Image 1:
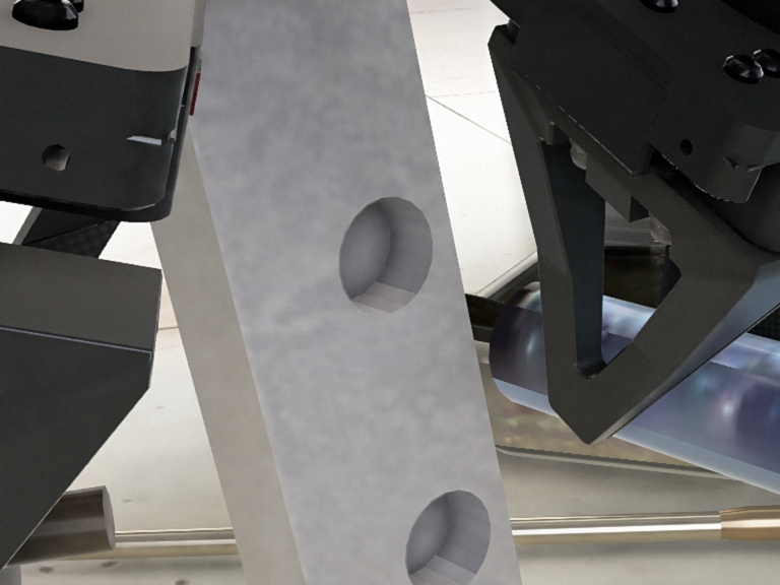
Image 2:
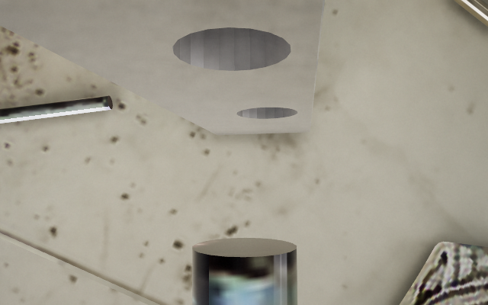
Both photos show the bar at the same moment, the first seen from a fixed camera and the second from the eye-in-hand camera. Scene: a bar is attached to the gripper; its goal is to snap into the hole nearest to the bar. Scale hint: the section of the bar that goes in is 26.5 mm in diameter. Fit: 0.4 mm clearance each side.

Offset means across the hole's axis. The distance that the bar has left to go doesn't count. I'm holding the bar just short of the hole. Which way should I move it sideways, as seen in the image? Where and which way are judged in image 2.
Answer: Left.
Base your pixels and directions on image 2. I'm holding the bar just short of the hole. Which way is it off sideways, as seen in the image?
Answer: Right.
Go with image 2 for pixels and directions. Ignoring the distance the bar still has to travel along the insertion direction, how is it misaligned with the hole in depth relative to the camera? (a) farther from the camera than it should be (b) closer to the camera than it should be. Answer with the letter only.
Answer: a
